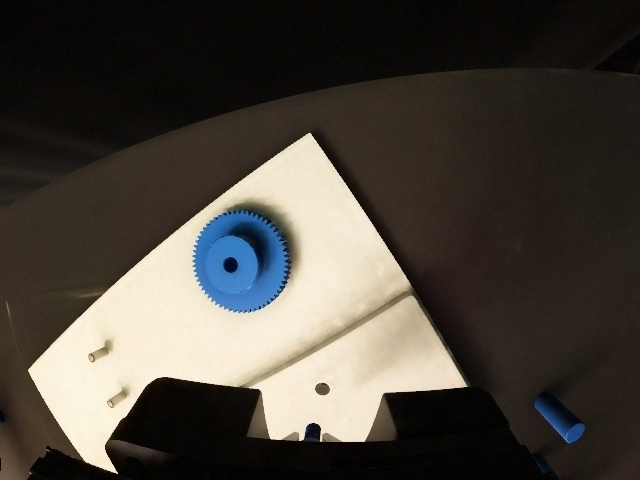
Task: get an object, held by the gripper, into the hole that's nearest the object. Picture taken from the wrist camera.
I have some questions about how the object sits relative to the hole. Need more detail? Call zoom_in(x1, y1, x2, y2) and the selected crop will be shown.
zoom_in(260, 350, 370, 460)
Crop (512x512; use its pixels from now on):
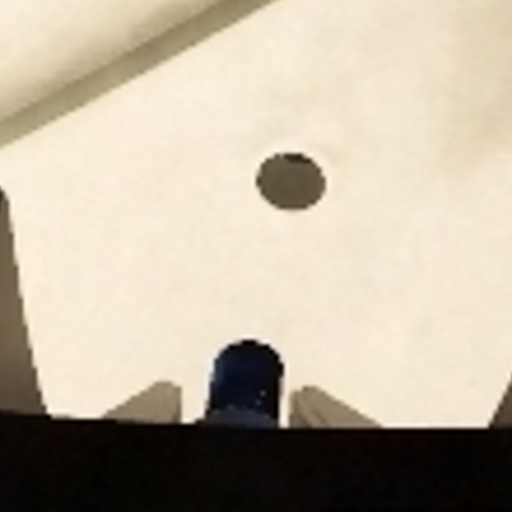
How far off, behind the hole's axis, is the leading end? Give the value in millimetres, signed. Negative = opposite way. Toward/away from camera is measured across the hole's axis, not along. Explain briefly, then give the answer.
Leading end at x=248, y=367, hole at x=290, y=182
Gap along the axis ≈ 28.9 mm
Pushed straight in, it lands at x=278, y=246
Its miss has a component of 65.4 px away from the viewer
Scale that way ≈ 6.38 px/mm
Offset = 65.4 / 6.38 = 10.3 mm
Final answer: 10.3
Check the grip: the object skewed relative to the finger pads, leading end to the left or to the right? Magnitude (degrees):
4 degrees right
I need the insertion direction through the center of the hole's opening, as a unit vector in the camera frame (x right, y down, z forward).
[0.12, -0.04, 0.99]
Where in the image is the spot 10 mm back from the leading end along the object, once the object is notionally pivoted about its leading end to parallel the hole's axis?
x=236, y=416
